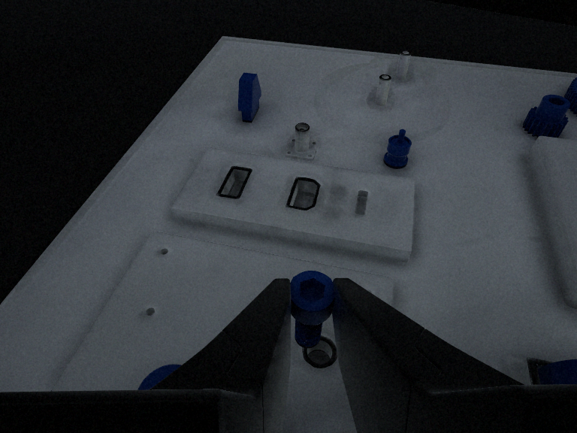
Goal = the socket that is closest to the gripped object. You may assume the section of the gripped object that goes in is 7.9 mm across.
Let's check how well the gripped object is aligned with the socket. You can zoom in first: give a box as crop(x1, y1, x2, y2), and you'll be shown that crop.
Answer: crop(190, 243, 380, 433)
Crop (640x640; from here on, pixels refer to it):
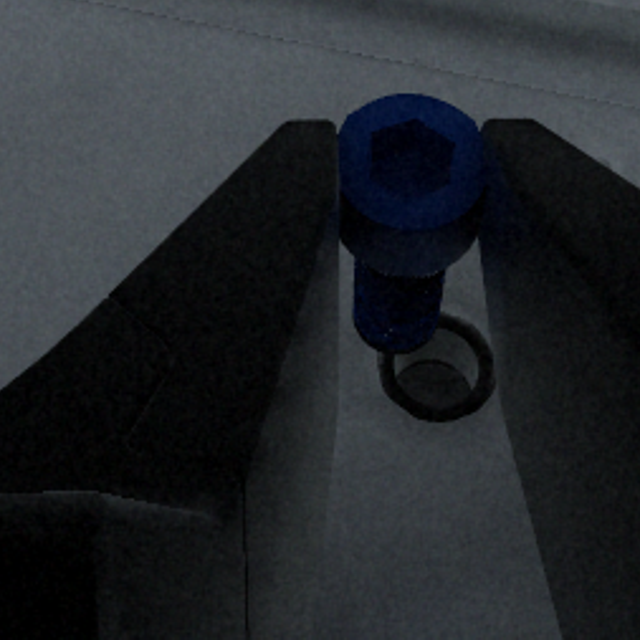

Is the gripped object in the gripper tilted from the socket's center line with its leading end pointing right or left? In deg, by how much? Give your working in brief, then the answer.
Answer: Leading end at [395, 315]
20 mm back along its center line: [405, 208]
If it were straight, that would be at [403, 202]
The difference has a component of 2.6 px right
At about 12.31 px/mm, that's 2.6 / 12.31 = 0.2 mm
Its tail end leans asin(0.2 / 20) = 1° that way, so its leading end points left
Answer: 1° left

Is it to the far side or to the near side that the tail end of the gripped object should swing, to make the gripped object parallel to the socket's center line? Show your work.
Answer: Leading end at [395, 315]
20 mm back along its center line: [405, 208]
If it were straight, that would be at [403, 202]
The difference has a component of 5.9 px to the near side
At about 10.77 px/mm, that's 5.9 / 10.77 = 0.5 mm
Its tail end leans asin(0.5 / 20) = 1° that way, so its leading end points to the far side
Answer: far side

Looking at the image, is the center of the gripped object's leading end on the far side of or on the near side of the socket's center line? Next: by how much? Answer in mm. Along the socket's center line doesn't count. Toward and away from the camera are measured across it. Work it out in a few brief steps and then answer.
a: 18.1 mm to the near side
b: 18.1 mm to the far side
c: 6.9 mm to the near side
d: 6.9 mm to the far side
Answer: Leading end at [395, 315], socket at [436, 365]
Gap along the axis ≈ 24.1 mm
Pushed straight in, it lands at [388, 421]
Its miss has a component of 62.2 px to the near side
Scale that way ≈ 9.07 px/mm
Offset = 62.2 / 9.07 = 6.9 mm
Answer: c
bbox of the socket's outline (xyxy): [394, 325, 478, 406]
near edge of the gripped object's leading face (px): [390, 357]
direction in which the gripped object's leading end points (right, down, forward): [-0.01, 0.66, 0.75]
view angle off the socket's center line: 25°
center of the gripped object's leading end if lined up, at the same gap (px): [450, 255]
